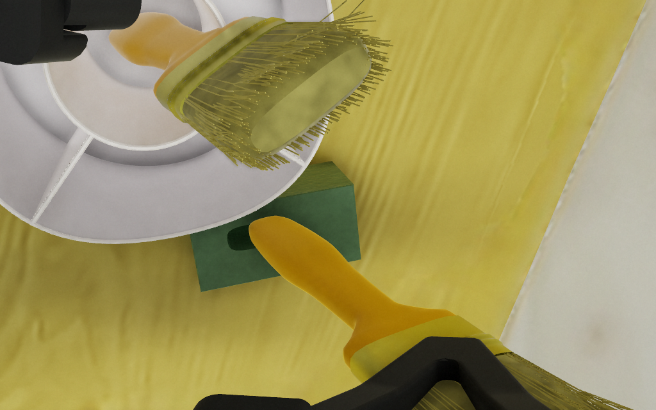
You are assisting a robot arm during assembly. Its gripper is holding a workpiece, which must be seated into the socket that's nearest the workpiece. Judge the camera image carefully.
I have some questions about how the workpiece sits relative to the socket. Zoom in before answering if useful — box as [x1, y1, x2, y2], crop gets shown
[190, 130, 350, 290]
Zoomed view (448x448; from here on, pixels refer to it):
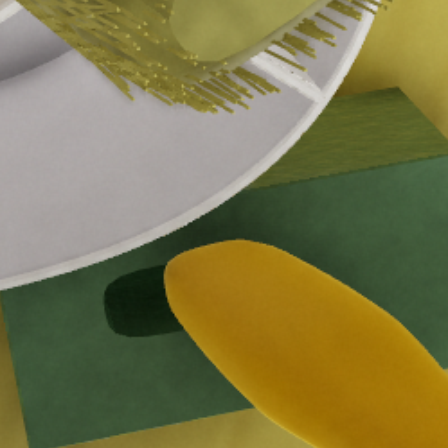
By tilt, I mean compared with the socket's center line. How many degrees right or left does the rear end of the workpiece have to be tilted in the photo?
12° left.
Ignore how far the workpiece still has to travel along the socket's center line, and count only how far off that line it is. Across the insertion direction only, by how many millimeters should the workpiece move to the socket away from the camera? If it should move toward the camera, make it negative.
+6.8 mm
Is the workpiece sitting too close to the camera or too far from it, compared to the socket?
Too close
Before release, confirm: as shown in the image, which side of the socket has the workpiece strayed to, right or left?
Right
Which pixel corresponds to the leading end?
(203, 261)
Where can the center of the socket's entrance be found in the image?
(176, 297)
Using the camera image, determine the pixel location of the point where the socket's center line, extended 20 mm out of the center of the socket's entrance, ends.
(195, 346)
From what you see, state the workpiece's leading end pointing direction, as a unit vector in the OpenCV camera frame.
[-0.43, -0.27, 0.86]
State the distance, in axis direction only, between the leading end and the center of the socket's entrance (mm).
7.3 mm
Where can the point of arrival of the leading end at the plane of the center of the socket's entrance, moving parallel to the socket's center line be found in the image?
(196, 245)
